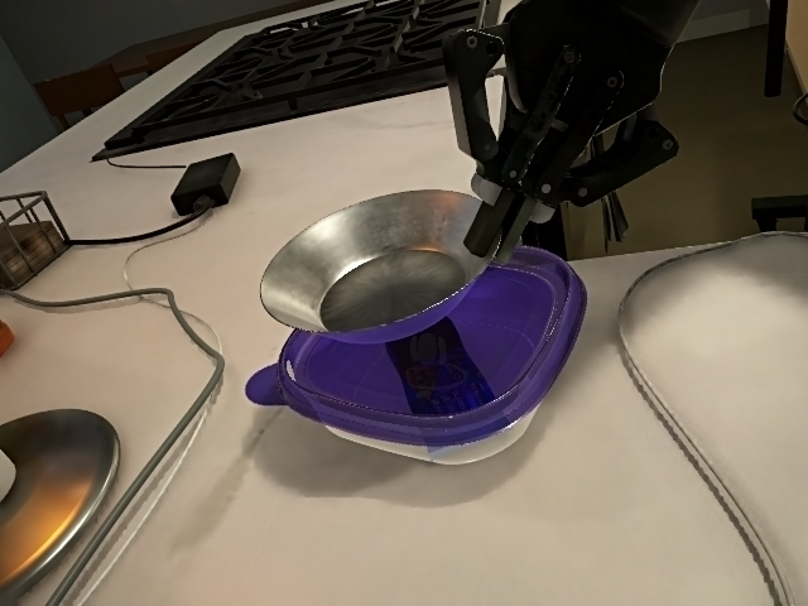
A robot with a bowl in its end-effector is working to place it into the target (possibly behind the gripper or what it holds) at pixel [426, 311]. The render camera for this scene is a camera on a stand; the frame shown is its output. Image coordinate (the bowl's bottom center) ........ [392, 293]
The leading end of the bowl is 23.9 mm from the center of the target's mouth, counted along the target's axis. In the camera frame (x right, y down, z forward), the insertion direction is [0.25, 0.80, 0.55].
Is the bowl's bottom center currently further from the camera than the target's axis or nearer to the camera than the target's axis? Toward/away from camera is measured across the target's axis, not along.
Nearer
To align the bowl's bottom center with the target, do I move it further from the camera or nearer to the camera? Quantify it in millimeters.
Further, 7 mm
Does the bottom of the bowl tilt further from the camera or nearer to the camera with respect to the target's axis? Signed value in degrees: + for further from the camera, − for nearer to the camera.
1
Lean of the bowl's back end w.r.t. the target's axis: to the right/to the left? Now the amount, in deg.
Left, 1°
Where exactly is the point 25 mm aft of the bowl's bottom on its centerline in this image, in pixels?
[379, 256]
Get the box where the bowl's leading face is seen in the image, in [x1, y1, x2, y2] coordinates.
[317, 249, 469, 346]
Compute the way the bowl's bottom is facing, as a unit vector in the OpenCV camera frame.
[0.26, 0.78, 0.56]
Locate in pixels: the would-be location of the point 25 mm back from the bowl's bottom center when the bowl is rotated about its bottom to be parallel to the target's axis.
[380, 256]
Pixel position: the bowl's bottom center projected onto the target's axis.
[417, 278]
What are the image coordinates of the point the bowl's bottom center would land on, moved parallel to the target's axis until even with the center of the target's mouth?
[402, 326]
